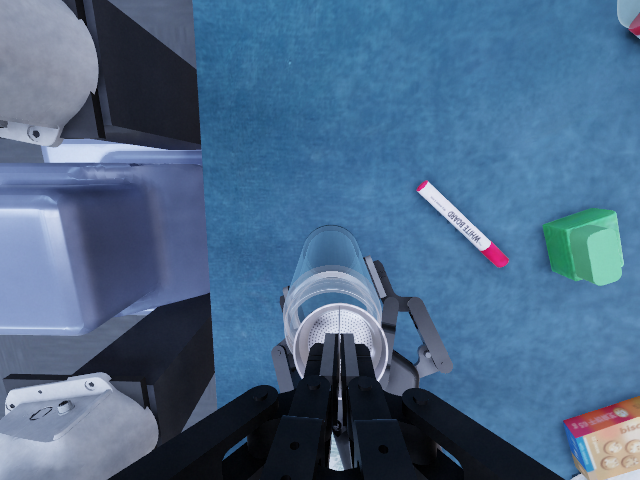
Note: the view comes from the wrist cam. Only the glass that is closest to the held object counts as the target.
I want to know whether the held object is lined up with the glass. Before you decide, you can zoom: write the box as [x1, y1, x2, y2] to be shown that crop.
[250, 270, 450, 470]
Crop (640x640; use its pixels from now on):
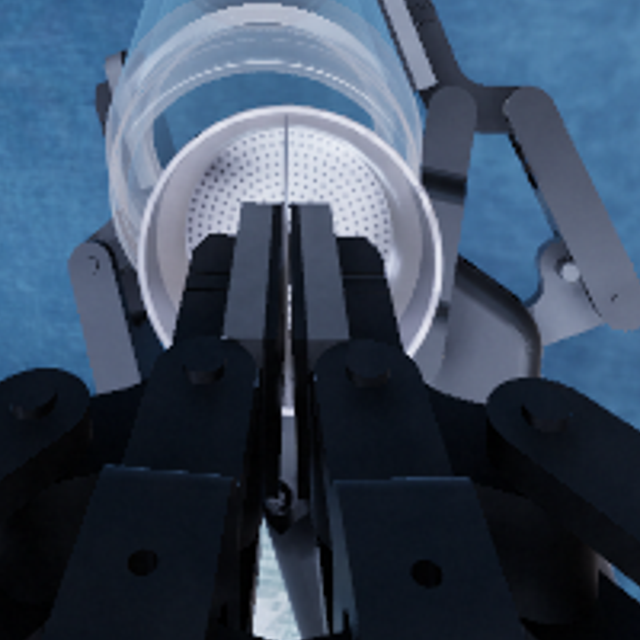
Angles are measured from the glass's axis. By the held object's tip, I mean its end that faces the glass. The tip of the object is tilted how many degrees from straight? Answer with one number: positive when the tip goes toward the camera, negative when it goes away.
-16°
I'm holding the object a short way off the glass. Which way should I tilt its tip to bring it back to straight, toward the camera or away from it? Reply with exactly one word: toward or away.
toward
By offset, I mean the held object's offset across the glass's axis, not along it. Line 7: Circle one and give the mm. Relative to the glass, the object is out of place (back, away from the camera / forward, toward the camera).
Forward, toward the camera, 2.1 mm
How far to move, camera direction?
2.1 mm away from the camera.
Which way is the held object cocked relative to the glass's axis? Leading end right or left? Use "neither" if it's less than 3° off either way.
neither
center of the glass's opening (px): x=264, y=202
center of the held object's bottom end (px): x=287, y=232
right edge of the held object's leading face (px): x=403, y=229
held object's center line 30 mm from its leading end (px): x=289, y=294
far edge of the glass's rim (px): x=270, y=323
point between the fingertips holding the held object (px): x=286, y=280
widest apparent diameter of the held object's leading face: 235 px
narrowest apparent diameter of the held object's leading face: 228 px
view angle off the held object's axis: 17°
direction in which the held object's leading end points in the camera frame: [0.06, 0.05, 1.00]
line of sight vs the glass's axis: 31°
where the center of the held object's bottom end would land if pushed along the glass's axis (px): x=285, y=191
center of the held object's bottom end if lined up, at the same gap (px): x=265, y=243
